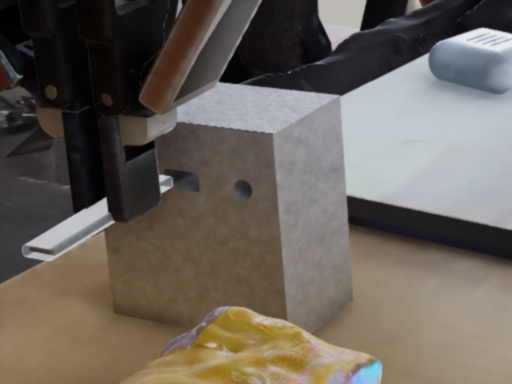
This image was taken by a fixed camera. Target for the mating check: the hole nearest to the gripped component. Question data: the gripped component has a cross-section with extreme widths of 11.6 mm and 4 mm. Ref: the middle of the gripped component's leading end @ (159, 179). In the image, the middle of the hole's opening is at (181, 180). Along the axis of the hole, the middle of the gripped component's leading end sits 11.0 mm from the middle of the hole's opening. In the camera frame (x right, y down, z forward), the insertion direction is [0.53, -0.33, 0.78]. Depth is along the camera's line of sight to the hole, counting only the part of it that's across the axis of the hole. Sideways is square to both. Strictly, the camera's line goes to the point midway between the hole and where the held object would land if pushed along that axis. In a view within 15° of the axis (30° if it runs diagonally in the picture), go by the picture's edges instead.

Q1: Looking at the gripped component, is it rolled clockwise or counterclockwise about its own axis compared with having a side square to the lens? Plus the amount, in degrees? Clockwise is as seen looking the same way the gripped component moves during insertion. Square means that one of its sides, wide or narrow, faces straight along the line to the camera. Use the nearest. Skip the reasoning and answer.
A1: Clockwise, 32.1 degrees
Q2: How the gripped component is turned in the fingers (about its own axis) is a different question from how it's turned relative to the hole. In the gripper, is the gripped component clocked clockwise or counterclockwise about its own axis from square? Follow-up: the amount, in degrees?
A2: Clockwise, 0.7 degrees
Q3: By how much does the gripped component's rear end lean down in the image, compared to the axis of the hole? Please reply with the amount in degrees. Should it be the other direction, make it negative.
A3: 1.1
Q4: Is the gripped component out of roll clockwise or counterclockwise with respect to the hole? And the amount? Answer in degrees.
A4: Clockwise, 0.7 degrees
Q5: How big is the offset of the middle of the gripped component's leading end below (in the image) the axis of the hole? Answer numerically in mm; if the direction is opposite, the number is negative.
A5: -4.2
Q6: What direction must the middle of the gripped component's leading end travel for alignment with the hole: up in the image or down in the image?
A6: Down
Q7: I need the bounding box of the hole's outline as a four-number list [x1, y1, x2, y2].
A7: [163, 168, 200, 192]
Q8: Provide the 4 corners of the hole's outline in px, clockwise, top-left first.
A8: (163, 168), (198, 173), (200, 192), (165, 187)
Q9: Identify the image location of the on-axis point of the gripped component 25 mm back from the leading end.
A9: (117, 204)
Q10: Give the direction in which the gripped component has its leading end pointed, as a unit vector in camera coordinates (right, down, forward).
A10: [0.52, -0.35, 0.78]
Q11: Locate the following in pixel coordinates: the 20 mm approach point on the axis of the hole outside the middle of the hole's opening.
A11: (148, 199)
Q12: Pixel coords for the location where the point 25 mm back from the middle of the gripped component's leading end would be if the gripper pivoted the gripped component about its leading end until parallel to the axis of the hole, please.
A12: (116, 203)
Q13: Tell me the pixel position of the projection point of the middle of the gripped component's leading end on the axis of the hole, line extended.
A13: (163, 190)
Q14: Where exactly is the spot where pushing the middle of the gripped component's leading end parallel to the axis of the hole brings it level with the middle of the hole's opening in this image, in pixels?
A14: (177, 169)
